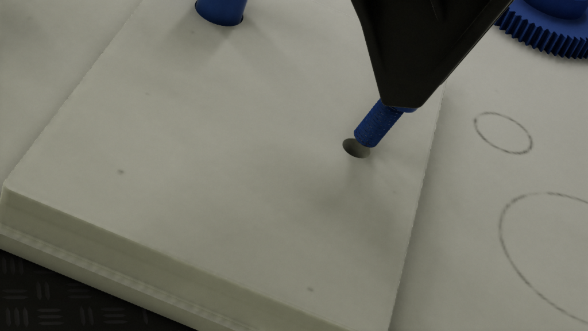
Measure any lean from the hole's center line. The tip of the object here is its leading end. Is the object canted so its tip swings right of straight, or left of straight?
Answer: Left
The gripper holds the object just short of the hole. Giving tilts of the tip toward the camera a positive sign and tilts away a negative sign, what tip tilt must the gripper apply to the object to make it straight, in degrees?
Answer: +4°
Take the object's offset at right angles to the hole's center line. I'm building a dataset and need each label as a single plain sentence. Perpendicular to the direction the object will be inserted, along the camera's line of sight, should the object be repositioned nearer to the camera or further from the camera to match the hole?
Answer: It should be repositioned nearer to the camera.
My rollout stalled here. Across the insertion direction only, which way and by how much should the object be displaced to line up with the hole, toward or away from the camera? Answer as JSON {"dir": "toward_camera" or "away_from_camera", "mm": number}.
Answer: {"dir": "toward_camera", "mm": 1.4}
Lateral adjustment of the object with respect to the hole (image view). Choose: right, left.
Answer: Left
